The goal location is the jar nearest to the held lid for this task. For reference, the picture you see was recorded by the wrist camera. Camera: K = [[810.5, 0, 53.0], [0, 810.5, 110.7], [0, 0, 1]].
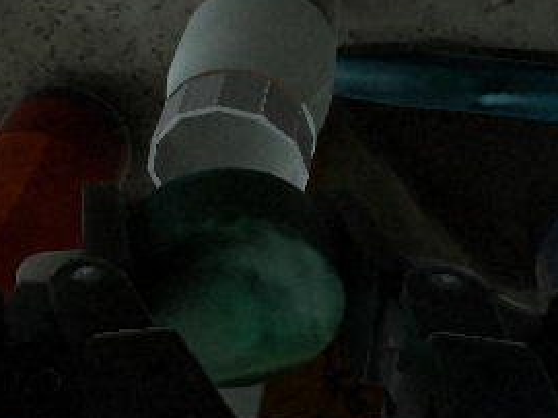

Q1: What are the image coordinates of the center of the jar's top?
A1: (224, 172)

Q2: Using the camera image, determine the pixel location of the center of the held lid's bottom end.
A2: (219, 251)

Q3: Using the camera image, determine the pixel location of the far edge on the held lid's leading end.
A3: (203, 326)

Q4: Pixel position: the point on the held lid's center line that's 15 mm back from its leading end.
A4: (231, 306)

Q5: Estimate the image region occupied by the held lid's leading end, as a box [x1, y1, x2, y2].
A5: [115, 165, 324, 326]

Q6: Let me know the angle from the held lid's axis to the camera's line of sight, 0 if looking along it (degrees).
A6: 42°

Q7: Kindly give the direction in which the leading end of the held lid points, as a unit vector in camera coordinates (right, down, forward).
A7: [0.02, -0.52, 0.85]

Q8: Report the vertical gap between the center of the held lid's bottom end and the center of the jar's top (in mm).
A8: 28 mm

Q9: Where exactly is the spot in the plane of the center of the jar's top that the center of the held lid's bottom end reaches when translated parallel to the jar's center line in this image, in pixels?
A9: (239, 166)

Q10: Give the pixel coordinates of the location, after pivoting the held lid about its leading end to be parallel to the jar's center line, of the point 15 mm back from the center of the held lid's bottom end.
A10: (205, 307)

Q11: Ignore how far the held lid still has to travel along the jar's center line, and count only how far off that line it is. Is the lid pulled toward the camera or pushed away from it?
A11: pulled

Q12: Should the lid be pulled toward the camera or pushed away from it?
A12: pushed

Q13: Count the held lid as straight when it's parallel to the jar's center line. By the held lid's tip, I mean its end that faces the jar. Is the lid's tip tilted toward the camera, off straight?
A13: No.

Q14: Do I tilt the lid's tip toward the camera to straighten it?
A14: Yes.

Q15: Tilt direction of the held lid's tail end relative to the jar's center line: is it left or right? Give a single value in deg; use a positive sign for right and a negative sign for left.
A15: 17

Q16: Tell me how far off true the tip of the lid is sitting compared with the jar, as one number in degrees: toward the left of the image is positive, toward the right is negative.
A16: 17°

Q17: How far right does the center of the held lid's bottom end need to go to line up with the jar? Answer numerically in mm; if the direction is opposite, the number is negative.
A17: -3

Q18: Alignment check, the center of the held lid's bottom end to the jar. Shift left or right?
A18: Left
